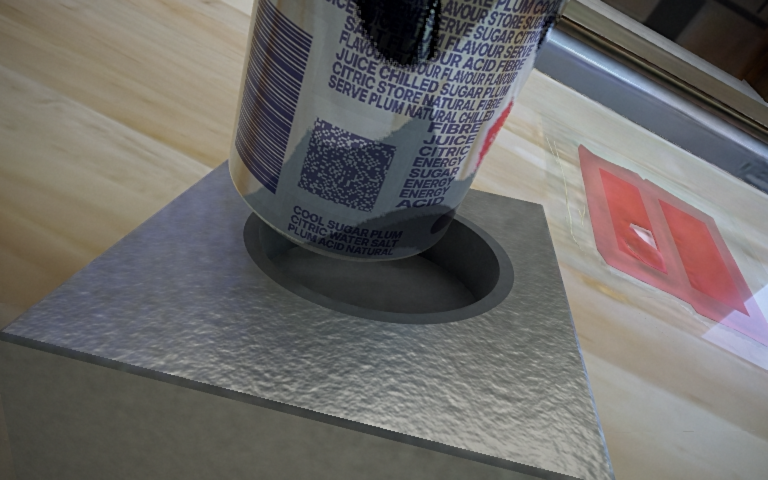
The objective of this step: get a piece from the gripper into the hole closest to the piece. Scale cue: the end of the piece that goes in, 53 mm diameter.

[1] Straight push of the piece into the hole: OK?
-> No. Tilt the piece's tail end 9 degrees left and 14 degrees farther from the camera, pivoting on its leading end. Move the piece 11.7 mm right and 6.8 mm closer to the camera. Then push it straight in.
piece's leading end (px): [339, 194]
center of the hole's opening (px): [381, 241]
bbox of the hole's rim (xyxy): [259, 191, 499, 313]
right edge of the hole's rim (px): [498, 262]
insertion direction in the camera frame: [-0.18, 0.87, 0.46]
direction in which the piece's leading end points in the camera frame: [-0.31, 0.70, 0.64]
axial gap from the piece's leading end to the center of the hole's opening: 7.1 mm
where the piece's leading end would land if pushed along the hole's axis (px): [335, 220]
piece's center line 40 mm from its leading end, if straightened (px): [367, 17]
